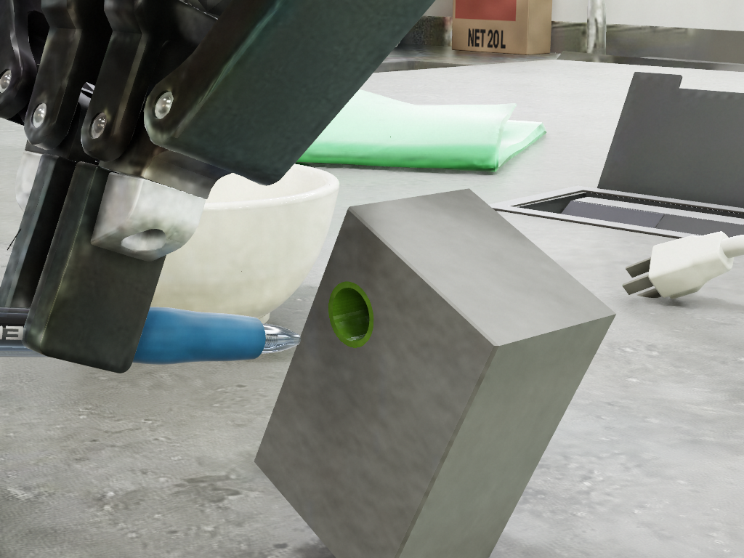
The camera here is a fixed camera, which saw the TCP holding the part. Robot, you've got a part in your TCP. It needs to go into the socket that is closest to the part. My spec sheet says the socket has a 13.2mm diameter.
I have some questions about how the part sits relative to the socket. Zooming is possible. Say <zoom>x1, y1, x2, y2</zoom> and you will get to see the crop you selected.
<zoom>130, 228, 460, 558</zoom>
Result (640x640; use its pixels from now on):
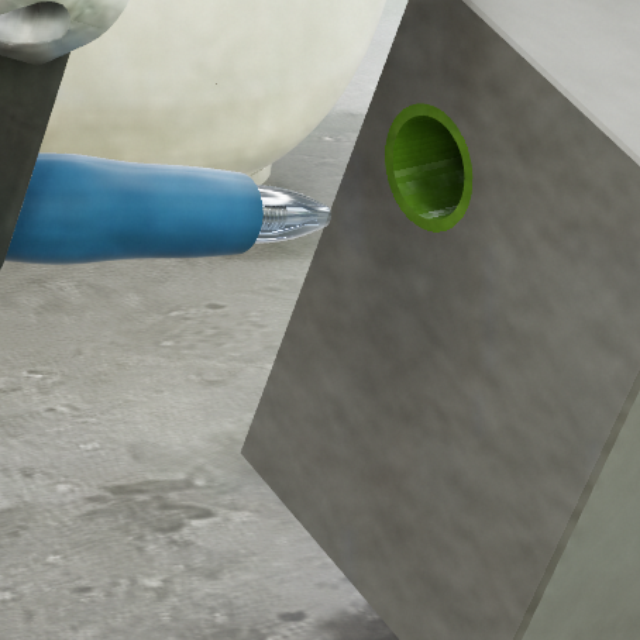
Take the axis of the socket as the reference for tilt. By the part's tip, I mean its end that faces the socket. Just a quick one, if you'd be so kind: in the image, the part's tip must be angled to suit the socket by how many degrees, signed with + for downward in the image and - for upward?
-11°
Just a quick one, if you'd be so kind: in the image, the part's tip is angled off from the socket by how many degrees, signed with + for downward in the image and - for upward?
+11°
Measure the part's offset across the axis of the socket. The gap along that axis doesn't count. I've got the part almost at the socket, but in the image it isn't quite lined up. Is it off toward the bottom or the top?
bottom
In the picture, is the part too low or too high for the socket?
It's too low in the picture.
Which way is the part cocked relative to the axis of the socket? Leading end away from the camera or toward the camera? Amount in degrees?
Away, 4 deg
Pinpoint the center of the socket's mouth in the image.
(428, 167)
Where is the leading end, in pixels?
(323, 214)
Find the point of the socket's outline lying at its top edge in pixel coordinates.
(416, 116)
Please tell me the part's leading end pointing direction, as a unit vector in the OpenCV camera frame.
[0.72, 0.05, 0.70]
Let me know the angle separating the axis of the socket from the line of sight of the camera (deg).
49 deg
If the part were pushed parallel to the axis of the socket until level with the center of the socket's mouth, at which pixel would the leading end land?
(432, 189)
